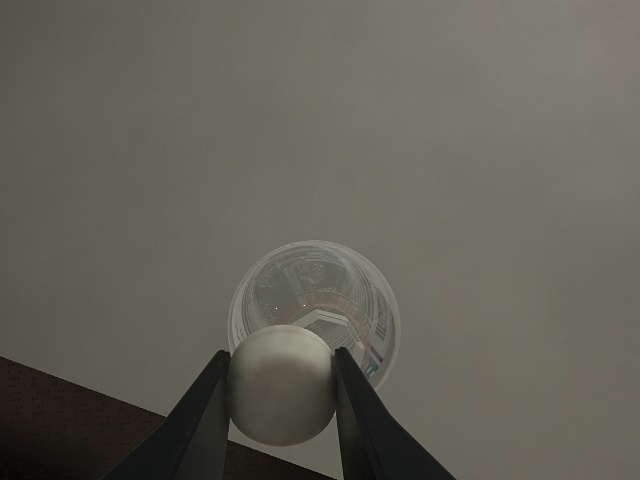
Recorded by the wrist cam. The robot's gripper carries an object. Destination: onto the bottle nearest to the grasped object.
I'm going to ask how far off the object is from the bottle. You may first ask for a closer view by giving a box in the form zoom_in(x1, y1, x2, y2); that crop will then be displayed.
zoom_in(100, 190, 390, 480)
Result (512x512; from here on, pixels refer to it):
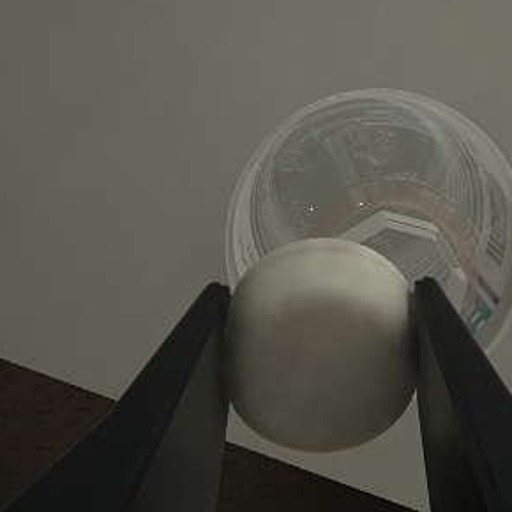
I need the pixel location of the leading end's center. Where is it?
(322, 324)
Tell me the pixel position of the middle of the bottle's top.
(395, 291)
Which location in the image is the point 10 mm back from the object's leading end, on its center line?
(321, 364)
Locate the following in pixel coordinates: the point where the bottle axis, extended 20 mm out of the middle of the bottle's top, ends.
(406, 324)
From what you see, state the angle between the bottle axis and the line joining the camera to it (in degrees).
13.3°
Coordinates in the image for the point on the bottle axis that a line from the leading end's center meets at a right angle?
(399, 302)
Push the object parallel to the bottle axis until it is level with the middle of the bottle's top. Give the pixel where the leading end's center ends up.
(323, 312)
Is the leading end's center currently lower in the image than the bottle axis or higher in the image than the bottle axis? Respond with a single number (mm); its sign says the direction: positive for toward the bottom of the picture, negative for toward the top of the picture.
3
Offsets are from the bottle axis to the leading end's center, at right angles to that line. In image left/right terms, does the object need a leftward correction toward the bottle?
No
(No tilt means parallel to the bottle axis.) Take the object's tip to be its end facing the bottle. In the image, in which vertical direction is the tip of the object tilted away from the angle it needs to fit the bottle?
Up
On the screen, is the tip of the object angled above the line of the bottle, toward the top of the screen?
Yes
